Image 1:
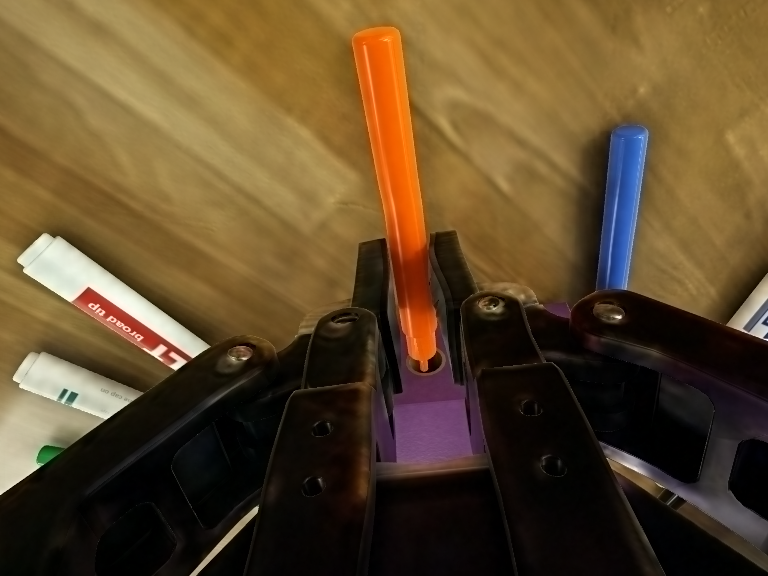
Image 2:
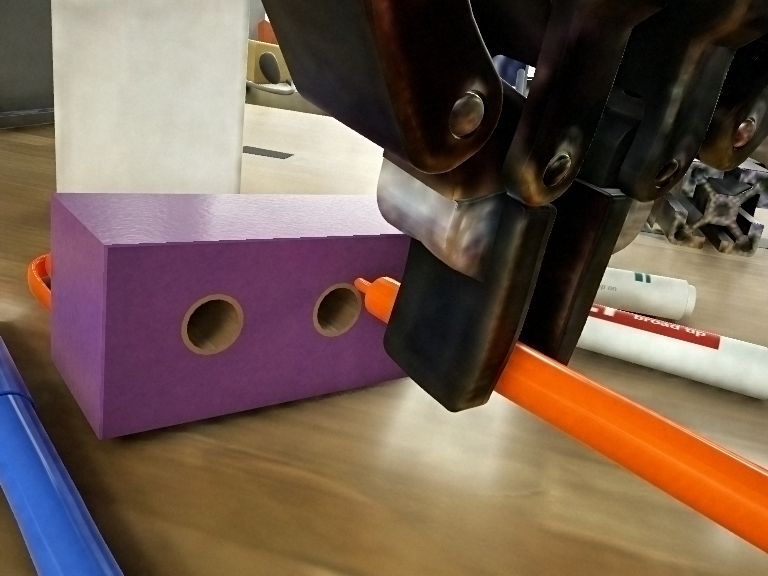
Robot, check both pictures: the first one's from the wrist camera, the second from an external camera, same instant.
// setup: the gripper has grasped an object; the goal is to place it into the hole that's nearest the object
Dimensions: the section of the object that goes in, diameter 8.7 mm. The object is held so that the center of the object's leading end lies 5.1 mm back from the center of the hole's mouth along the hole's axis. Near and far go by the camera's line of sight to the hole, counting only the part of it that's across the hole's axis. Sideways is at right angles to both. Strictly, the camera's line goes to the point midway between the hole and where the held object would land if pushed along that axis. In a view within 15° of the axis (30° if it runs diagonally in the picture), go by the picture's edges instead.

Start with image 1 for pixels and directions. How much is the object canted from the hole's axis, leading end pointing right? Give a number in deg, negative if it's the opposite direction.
-0.3
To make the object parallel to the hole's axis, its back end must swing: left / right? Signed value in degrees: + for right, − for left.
-0.3
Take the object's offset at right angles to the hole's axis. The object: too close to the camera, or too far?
Too close
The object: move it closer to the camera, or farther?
Farther
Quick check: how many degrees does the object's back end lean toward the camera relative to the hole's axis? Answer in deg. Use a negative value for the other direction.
1.1
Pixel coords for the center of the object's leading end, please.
[424, 370]
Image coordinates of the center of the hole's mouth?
[425, 360]
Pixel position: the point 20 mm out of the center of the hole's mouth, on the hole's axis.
[419, 317]
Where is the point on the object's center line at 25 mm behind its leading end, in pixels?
[416, 313]
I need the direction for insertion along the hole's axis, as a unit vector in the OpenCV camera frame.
[0.15, 0.77, 0.62]
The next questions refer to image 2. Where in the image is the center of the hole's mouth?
[337, 310]
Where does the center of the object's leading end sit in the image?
[356, 281]
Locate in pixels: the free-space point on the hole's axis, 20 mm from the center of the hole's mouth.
[390, 344]
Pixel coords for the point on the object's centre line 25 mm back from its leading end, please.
[429, 322]
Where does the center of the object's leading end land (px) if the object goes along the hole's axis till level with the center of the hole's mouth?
[344, 274]
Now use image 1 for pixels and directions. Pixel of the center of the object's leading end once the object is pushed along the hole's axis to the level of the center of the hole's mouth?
[426, 380]
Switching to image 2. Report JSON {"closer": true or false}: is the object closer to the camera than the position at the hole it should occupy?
{"closer": true}
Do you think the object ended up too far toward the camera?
Yes
